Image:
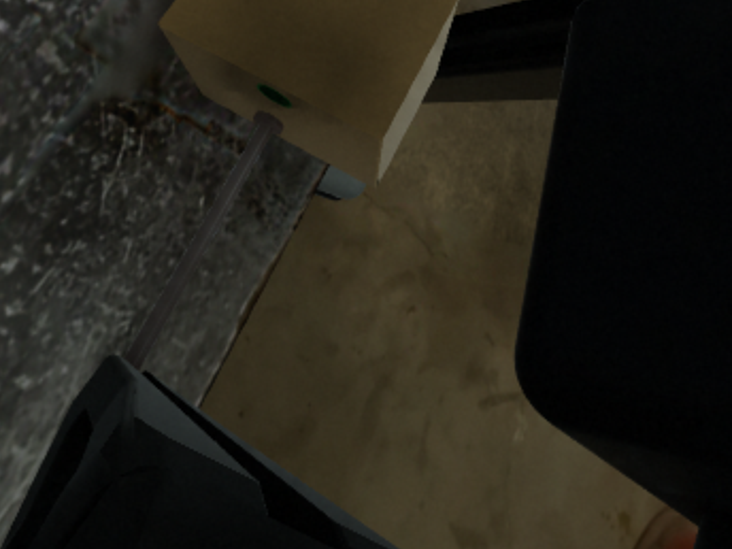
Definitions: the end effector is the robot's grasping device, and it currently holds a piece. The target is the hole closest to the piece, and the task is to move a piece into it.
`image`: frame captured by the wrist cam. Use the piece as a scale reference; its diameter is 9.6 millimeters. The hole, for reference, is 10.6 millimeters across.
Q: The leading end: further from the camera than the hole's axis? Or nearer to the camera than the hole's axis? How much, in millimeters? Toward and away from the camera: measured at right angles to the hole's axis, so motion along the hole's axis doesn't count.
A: Hard to tell from this view: probably between 4 mm nearer and 7 mm further. I'd look again from closer, or from another side.
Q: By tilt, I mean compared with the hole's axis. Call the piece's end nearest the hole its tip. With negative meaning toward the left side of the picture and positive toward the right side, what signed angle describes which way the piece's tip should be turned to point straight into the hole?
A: +2.3°
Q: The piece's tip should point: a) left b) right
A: b
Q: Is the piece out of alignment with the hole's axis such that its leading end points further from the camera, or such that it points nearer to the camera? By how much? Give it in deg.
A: further, 8.6 degrees
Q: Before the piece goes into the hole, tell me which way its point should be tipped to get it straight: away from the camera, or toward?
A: Toward
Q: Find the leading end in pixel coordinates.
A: (271, 117)
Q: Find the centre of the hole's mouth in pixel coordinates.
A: (274, 96)
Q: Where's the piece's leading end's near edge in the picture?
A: (274, 112)
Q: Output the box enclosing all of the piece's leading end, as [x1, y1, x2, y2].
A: [257, 108, 285, 127]
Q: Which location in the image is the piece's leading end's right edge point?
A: (285, 126)
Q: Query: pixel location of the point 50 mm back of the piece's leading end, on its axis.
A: (179, 279)
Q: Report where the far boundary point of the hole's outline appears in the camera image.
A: (271, 99)
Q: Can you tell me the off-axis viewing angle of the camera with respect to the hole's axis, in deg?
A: 74.9 degrees
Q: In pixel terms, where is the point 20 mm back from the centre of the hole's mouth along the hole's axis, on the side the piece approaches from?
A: (237, 154)
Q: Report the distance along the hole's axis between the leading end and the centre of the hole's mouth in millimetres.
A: 5 mm
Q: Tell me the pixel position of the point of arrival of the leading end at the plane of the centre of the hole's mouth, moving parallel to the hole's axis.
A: (280, 103)
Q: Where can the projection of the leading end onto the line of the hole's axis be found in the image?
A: (264, 110)
